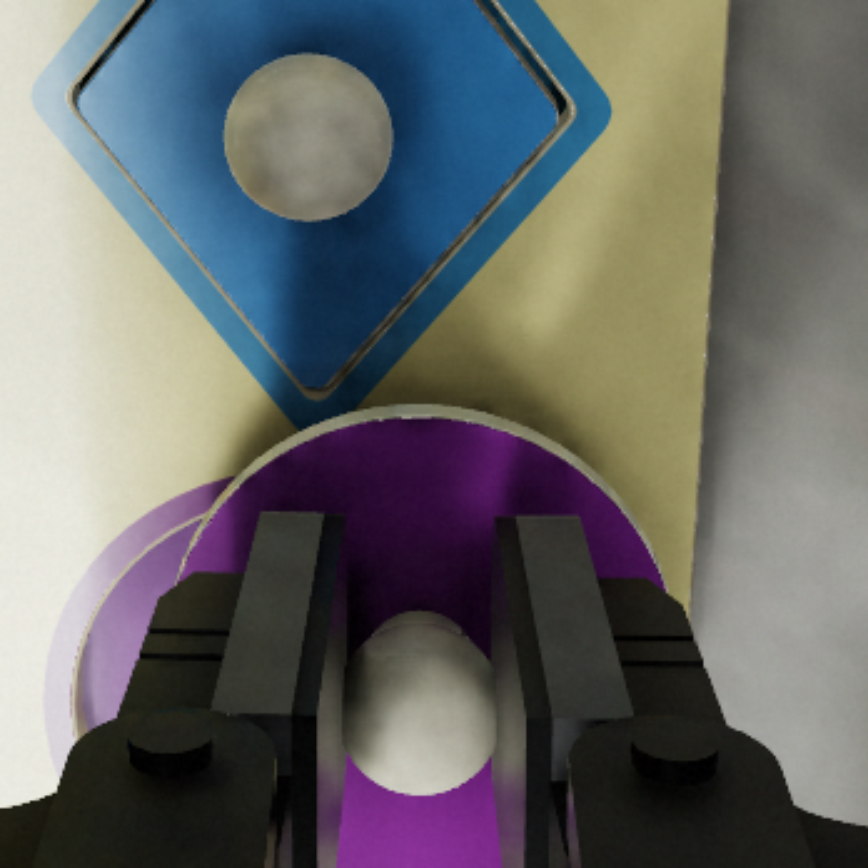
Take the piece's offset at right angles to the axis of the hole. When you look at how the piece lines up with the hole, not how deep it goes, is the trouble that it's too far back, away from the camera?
No
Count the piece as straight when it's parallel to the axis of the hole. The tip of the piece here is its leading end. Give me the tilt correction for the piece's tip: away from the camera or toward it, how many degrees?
Toward the camera, 6°
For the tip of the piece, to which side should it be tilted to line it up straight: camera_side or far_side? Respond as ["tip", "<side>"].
["tip", "camera_side"]
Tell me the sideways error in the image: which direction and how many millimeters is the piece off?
Right, 8.6 mm
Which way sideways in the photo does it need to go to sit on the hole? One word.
left
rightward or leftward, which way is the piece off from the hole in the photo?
rightward
